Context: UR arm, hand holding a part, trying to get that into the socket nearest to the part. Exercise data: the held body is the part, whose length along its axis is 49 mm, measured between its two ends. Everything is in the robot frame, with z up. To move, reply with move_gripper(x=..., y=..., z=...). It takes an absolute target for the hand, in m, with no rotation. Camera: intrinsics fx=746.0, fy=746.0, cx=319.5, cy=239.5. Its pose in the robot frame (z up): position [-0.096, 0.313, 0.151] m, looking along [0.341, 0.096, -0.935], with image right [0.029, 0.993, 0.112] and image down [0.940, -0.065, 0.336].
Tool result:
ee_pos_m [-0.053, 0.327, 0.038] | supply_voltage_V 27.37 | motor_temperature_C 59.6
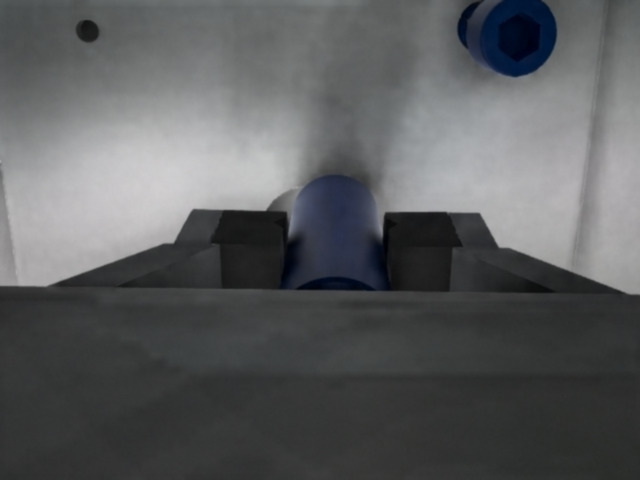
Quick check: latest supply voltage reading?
27.37 V
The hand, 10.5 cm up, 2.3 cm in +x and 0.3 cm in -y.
move_gripper(x=-0.030, y=0.324, z=0.143)
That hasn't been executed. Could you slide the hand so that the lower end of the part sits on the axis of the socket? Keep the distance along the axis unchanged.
move_gripper(x=-0.049, y=0.322, z=0.038)
